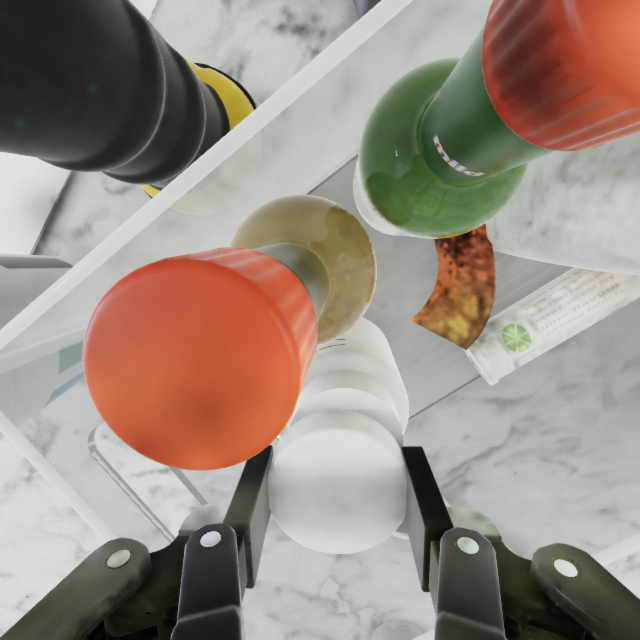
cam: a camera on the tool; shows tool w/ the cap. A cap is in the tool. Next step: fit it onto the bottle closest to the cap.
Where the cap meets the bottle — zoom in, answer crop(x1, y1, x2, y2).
crop(250, 370, 490, 610)
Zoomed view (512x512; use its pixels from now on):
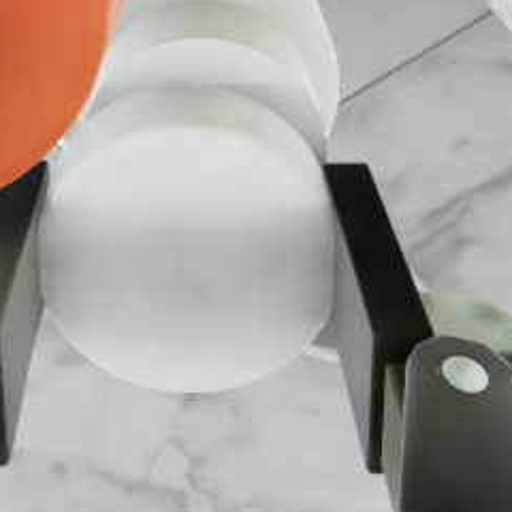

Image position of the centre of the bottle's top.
(202, 152)

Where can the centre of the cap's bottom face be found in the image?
(186, 212)

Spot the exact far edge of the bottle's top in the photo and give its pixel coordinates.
(199, 259)

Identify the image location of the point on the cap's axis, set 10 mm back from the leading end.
(186, 251)

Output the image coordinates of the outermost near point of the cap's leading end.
(190, 83)

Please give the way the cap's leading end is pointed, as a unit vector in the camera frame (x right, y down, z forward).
[0.04, -0.22, 0.97]

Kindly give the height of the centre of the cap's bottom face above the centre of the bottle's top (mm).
1.9

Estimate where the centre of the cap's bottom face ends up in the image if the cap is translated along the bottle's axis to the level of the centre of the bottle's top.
(187, 205)

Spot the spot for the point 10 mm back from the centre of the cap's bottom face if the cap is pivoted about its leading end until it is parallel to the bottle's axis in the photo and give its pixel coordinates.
(184, 252)

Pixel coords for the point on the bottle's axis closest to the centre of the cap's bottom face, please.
(202, 158)

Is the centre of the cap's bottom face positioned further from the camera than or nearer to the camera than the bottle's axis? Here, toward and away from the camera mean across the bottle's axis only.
Further

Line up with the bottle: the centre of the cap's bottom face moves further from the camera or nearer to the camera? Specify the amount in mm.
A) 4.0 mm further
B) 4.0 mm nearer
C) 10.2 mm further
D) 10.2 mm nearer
D

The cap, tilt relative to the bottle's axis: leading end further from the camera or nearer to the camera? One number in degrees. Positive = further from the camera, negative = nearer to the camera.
0.4

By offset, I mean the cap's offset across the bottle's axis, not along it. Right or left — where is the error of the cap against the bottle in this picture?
Left

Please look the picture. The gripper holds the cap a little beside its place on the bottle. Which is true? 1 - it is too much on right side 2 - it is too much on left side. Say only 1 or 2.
2

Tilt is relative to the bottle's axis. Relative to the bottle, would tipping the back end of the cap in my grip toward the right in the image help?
No
